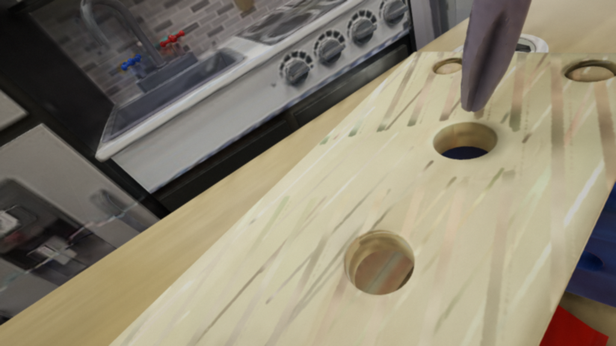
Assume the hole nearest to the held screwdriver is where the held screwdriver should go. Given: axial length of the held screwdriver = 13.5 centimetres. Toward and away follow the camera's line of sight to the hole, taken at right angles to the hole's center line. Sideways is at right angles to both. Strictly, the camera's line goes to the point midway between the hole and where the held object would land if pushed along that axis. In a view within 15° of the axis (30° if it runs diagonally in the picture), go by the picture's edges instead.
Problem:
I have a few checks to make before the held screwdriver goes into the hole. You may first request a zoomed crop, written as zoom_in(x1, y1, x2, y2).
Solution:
zoom_in(380, 0, 600, 220)
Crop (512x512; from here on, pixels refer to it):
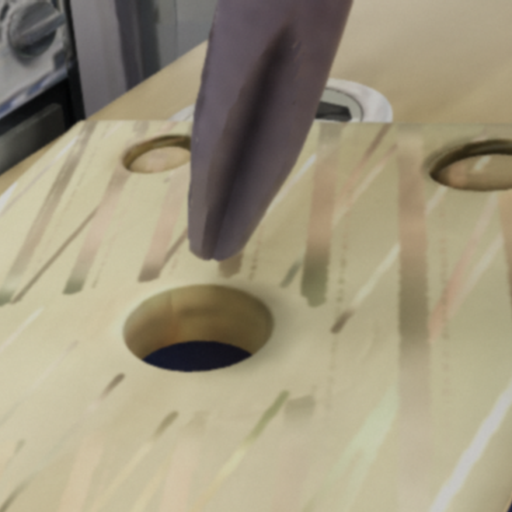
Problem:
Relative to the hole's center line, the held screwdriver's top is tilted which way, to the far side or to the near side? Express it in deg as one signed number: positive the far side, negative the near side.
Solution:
5
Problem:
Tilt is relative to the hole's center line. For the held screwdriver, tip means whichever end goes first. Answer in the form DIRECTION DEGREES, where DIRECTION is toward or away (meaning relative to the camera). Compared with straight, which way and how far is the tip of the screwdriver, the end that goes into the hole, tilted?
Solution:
toward 5
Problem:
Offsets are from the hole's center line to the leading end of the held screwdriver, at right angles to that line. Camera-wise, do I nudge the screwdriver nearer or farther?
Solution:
nearer
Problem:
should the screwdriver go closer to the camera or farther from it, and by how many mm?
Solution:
closer to the camera, 1.5 mm
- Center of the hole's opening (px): (194, 325)
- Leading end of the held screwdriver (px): (211, 252)
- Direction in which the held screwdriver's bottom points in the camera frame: [0.14, 0.73, 0.67]
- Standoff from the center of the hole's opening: 8.7 mm
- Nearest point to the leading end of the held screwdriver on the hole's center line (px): (193, 262)
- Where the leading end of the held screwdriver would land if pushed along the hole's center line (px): (211, 315)
